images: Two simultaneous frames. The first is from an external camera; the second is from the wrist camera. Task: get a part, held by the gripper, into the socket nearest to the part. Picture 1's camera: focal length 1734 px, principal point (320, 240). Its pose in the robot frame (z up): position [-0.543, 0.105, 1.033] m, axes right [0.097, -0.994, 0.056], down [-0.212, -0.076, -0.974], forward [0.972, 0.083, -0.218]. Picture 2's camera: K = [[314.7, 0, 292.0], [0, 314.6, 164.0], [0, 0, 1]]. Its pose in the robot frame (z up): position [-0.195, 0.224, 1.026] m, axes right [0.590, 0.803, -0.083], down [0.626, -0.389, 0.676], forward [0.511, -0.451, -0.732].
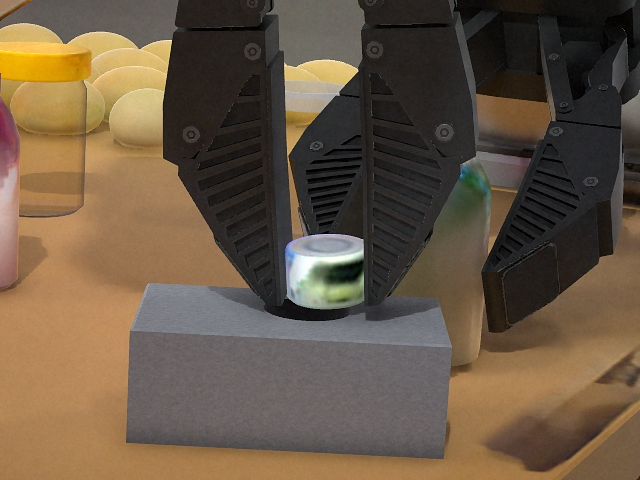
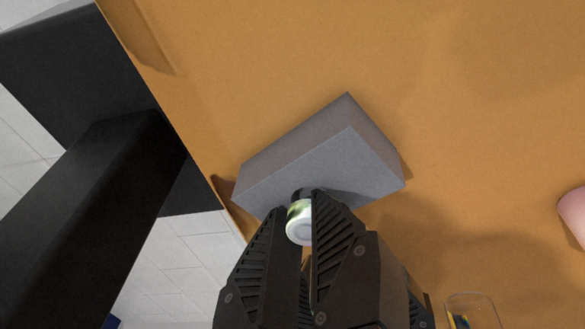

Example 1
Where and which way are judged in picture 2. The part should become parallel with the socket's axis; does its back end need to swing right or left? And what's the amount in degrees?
left, 1 degree

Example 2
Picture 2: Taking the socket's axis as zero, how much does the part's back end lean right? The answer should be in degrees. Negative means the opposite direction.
1
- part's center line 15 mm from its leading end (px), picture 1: (327, 244)
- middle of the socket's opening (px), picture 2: (312, 201)
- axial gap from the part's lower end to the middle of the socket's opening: 2.9 mm
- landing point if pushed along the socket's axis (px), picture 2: (308, 208)
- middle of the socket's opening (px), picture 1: (307, 309)

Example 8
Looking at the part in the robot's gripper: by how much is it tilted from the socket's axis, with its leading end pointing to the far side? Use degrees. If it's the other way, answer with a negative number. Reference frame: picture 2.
6

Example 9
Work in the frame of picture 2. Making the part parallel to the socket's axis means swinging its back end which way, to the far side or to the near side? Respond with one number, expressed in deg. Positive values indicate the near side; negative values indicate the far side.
-6
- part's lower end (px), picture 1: (328, 296)
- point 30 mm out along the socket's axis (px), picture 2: (309, 248)
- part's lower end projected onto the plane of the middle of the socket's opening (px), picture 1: (327, 307)
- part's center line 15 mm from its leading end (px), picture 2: (307, 232)

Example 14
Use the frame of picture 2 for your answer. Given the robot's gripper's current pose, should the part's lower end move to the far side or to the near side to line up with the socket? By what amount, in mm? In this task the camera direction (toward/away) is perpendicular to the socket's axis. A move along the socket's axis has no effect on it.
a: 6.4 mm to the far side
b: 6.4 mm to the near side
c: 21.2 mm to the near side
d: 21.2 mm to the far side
b

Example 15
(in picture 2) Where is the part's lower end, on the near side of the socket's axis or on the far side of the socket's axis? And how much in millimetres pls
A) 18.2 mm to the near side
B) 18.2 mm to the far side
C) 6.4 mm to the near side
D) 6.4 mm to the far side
D
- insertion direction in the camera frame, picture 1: [-0.06, 0.97, 0.22]
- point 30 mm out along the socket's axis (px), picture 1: (313, 201)
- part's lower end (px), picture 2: (308, 212)

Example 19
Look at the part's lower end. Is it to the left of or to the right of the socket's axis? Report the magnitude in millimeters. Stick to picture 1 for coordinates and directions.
right, 5.6 mm

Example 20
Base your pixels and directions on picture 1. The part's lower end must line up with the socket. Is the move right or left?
left

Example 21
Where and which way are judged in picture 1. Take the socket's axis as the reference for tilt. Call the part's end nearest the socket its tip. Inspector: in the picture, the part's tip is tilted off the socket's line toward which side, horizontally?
Right

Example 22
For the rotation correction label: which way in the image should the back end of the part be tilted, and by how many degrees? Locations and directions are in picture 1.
Right, 5°
